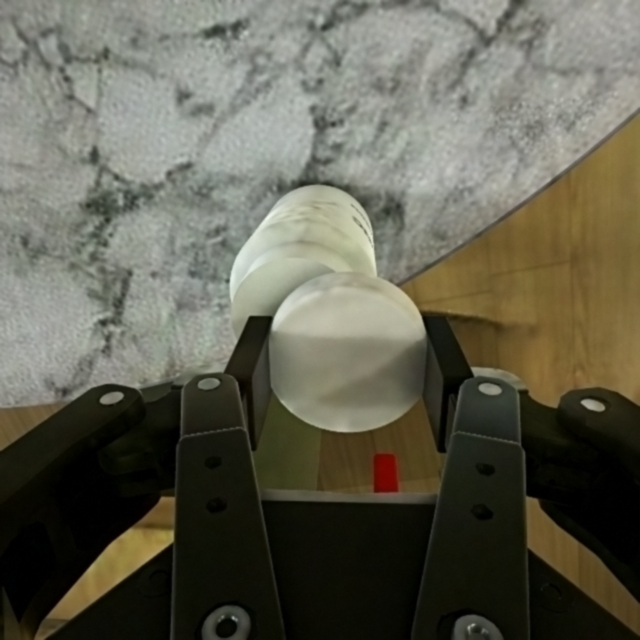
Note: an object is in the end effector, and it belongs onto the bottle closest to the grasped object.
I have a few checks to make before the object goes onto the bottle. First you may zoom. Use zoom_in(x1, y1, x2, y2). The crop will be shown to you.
zoom_in(180, 160, 550, 530)
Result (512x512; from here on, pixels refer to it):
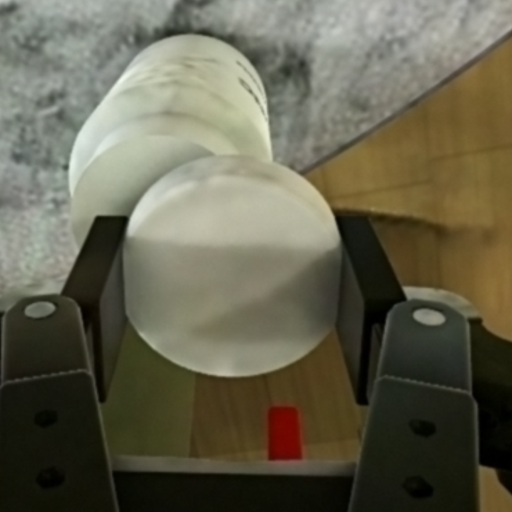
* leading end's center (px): (231, 255)
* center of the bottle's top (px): (160, 222)
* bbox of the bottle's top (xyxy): [71, 135, 252, 301]
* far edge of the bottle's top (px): (150, 300)
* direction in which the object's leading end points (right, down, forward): [0.06, -0.42, 0.91]

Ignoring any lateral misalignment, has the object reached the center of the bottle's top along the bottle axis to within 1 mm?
no
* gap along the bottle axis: 0.46 cm
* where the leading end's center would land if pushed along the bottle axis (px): (232, 246)
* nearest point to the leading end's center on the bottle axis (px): (158, 231)

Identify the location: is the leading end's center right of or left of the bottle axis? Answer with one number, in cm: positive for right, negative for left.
1.66

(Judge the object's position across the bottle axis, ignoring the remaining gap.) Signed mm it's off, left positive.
-16.6 mm

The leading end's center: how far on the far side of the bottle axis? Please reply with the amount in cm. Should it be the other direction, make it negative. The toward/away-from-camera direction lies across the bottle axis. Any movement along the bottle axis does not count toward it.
0.30
